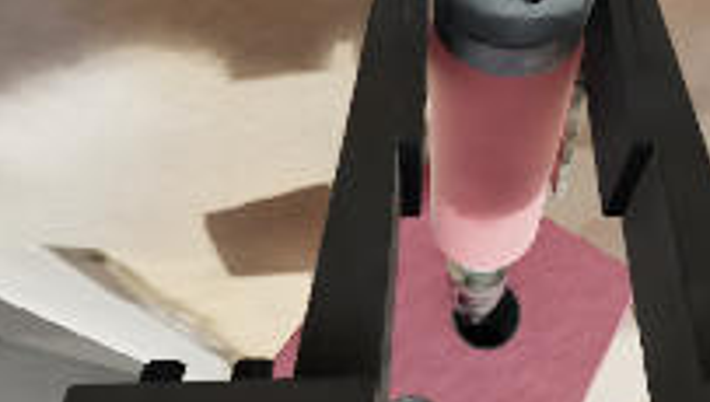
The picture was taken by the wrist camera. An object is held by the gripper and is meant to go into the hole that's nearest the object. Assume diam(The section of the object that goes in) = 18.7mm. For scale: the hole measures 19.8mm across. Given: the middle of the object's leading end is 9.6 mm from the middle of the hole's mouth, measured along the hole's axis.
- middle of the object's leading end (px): (474, 292)
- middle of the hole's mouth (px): (486, 312)
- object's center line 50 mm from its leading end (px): (484, 215)
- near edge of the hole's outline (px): (481, 347)
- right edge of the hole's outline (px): (518, 318)
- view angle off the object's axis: 21 degrees
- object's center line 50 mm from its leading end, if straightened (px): (485, 216)
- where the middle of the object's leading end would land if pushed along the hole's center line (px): (473, 304)
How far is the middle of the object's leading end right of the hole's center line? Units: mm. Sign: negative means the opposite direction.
-4.5
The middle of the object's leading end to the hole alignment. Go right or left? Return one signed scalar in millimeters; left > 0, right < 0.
-4.5
